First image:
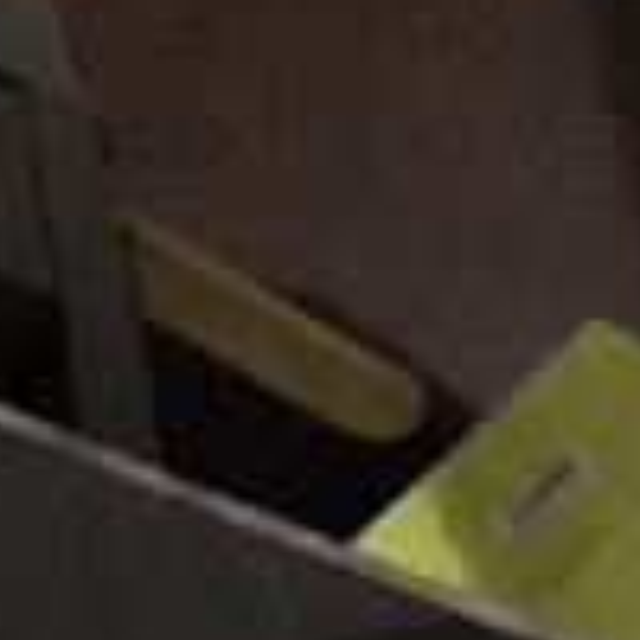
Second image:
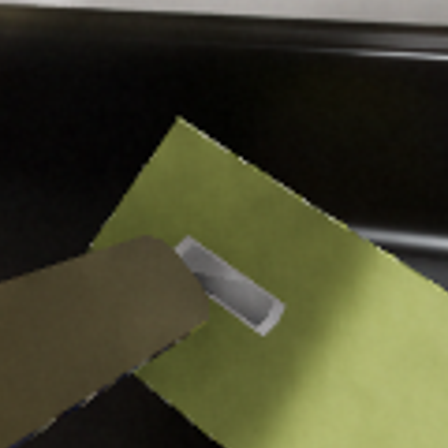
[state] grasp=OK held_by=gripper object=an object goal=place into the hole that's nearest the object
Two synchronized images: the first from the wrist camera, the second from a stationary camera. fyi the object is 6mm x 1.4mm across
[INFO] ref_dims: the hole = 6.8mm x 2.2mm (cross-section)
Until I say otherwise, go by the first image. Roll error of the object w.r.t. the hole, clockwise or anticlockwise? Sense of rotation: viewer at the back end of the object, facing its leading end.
Clockwise
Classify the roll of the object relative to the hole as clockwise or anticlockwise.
Clockwise
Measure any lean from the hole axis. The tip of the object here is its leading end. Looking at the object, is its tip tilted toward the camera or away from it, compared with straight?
toward
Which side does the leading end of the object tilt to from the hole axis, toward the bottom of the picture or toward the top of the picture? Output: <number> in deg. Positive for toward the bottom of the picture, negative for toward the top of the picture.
1
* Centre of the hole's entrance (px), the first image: [540, 492]
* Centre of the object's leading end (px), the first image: [410, 423]
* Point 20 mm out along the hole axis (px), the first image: [326, 378]
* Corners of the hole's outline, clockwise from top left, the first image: [499, 514], [571, 448], [581, 470], [509, 536]
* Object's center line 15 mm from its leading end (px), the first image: [224, 314]
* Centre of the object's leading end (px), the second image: [181, 275]
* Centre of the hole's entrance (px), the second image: [224, 284]
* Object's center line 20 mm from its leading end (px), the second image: [57, 334]
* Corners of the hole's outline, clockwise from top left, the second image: [191, 241], [277, 303], [259, 329], [173, 266]
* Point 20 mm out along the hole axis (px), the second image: [150, 270]
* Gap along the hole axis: 12 mm
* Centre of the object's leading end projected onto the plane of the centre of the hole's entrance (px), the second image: [223, 283]
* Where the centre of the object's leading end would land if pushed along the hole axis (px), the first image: [541, 492]
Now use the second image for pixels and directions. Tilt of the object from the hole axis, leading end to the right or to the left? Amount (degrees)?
Right, 4°
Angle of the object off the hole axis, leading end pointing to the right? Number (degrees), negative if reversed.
4
